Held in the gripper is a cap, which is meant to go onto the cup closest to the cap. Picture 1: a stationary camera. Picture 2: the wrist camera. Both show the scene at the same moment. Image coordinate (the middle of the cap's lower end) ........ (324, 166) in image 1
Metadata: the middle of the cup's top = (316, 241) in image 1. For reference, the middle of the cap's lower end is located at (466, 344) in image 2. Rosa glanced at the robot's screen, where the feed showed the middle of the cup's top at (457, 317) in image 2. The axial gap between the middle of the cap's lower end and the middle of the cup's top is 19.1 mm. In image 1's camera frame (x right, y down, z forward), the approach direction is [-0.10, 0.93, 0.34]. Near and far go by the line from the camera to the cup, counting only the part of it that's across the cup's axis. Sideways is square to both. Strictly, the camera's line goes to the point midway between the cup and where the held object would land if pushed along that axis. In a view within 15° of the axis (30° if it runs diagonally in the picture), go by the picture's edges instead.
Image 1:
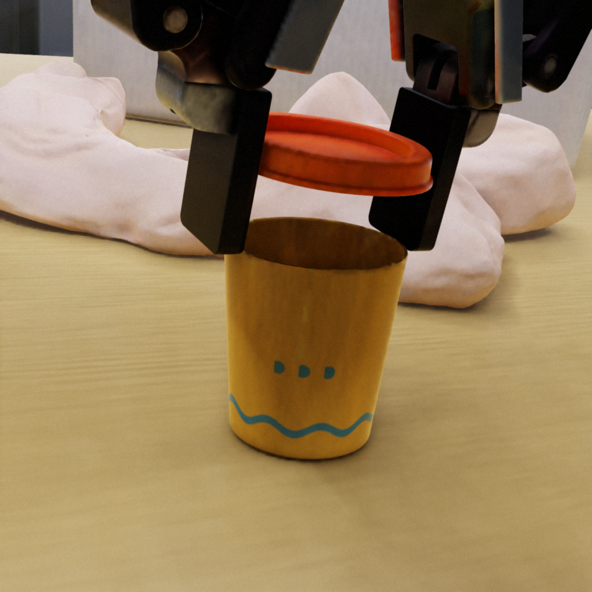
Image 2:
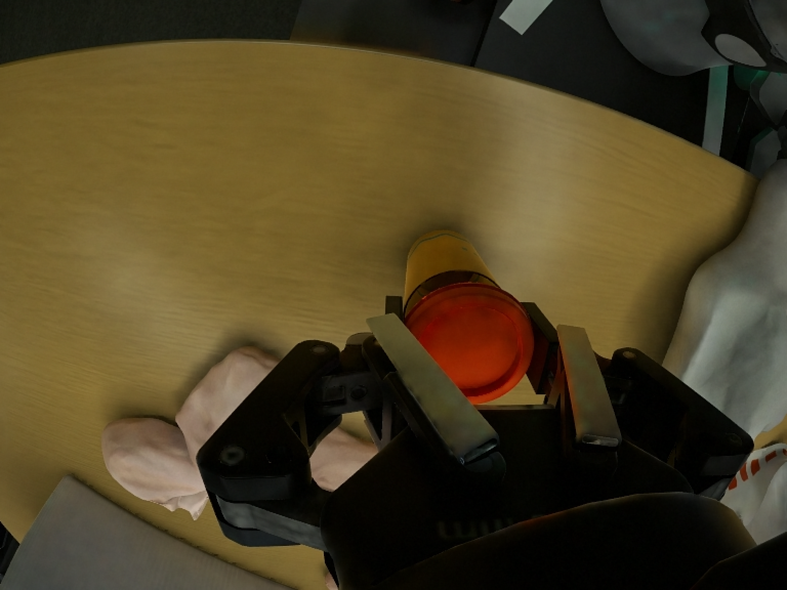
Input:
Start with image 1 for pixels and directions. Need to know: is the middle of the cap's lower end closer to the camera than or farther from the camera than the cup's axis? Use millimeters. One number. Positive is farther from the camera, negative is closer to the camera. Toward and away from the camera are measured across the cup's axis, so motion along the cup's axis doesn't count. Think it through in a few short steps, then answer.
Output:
Image 1: leading end at (324, 166), cup at (316, 241)
Image 2: leading end at (466, 344), cup at (457, 317)
Let g be the gap along the axis, d the offset away from image 1's camera, and s the offset to the right in image 1
s ≈ -0.1 mm
In image 1 it looks 18.4 mm out along the axis: 0.96 g + 0.28 d = 18.4
In image 2 it looks -0.2 mm across the axis (right is positive): -0.85 d - 0.53 s = -0.2
Solving: g = 19.1 mm, d = 0.3 mm
Answer: +0.3

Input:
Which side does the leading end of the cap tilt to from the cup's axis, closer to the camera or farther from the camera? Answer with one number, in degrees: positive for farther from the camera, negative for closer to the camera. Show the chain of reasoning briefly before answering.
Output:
If it were straight, the cap would be seen about 78° from end-on
It's seen about 77° from end-on
Its tail end leans 78 - 77 = 1° closer to the camera, so its leading end points farther from the camera
Answer: +1
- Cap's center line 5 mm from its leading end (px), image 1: (327, 146)
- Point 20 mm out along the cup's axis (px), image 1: (324, 162)
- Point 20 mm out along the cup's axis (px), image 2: (467, 345)
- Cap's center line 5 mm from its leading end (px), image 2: (468, 351)
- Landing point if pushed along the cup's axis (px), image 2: (457, 318)
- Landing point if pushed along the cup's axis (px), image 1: (315, 241)
